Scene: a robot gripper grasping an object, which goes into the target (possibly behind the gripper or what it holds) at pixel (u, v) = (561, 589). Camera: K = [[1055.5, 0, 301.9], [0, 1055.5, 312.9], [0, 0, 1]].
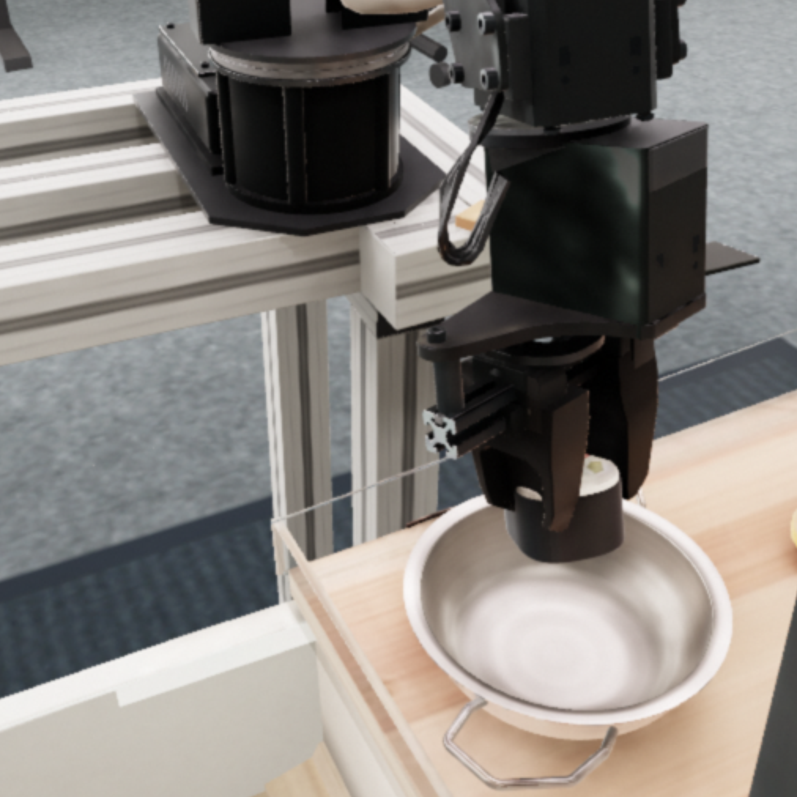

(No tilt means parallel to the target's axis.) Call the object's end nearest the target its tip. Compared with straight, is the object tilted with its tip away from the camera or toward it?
It's tilted with its tip toward the camera.
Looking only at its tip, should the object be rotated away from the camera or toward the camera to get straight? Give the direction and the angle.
Away from the camera, 11°
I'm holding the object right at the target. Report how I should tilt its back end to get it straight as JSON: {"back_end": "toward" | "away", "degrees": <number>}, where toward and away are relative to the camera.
{"back_end": "toward", "degrees": 11}
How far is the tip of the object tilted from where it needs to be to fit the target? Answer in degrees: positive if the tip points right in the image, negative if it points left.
+9°
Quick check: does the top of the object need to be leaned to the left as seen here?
No.
